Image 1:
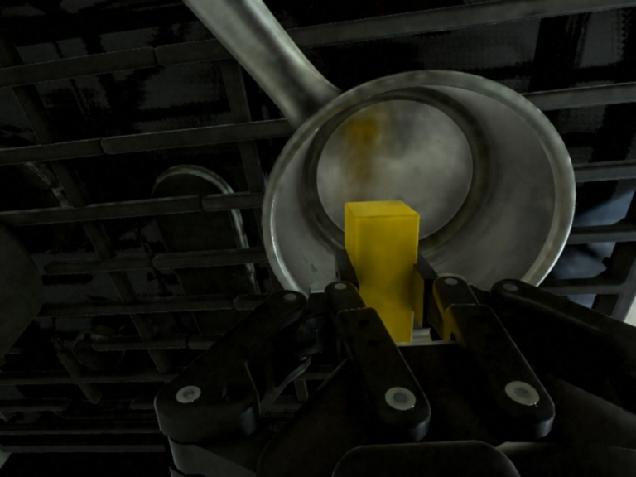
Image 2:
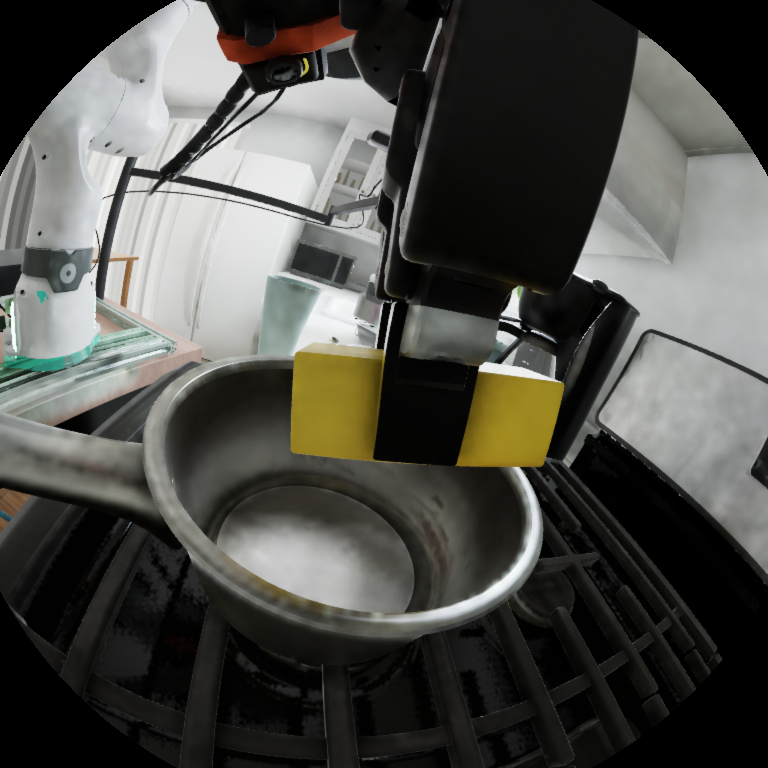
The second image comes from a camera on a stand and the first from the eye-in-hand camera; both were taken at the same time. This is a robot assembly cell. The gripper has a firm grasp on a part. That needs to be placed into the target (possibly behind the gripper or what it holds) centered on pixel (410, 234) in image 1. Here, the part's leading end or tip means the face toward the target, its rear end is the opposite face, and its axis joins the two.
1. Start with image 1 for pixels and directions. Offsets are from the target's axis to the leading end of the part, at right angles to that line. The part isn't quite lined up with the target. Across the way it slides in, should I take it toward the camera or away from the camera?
toward
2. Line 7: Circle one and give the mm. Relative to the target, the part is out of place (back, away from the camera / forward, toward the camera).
Back, away from the camera, 11 mm
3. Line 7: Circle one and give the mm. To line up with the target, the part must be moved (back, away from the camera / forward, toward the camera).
Forward, toward the camera, 11 mm
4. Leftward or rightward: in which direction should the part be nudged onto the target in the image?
Rightward
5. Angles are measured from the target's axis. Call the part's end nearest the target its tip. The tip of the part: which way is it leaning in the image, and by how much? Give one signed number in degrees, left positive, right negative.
10°
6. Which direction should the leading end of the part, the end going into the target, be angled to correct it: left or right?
right
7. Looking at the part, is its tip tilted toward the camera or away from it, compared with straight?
away
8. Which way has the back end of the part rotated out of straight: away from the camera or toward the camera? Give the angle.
Toward the camera, 11°
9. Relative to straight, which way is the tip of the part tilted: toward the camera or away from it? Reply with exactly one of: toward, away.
away
